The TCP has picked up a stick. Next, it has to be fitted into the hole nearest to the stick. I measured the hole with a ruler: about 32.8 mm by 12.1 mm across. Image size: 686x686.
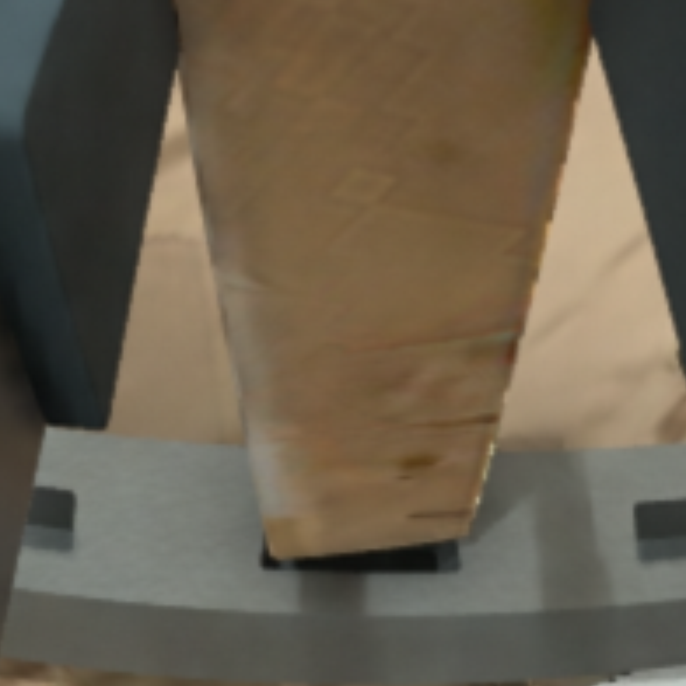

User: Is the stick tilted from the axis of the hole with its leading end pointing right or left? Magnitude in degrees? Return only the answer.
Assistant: 4 degrees right
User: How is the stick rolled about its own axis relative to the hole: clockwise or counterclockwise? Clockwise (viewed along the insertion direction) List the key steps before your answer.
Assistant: Across its leading end, its midline runs from [268, 529] to [464, 506]
Matched to the hole, that would run from [267, 519] to [465, 516]
So it's rolled about 7° counterclockwise
=> Counterclockwise
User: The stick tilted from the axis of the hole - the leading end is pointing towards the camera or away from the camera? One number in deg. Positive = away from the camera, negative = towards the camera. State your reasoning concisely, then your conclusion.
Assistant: Leading end at [366, 519]
50 mm back along its center line: [368, 402]
If it were straight, that would be at [404, 363]
The difference has a component of 43.7 px towards the camera
At about 6.47 px/mm, that's 43.7 / 6.47 = 6.8 mm
Its tail end leans asin(6.8 / 50) = 8° that way, so its leading end points away from the camera
=> 8
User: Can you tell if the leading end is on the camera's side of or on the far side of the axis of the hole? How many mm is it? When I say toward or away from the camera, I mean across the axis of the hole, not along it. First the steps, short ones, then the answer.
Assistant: Leading end at [366, 519], hole at [360, 540]
Gap along the axis ≈ 5.5 mm
Pushed straight in, it lands at [363, 532]
Its miss has a component of 8.9 px away from the camera
Scale that way ≈ 5.2 px/mm
Offset = 8.9 / 5.2 = 1.7 mm
=> 1.7 mm to the far side
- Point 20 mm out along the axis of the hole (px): [372, 491]
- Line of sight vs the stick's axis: 18 degrees
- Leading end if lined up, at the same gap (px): [363, 528]
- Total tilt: 9 degrees
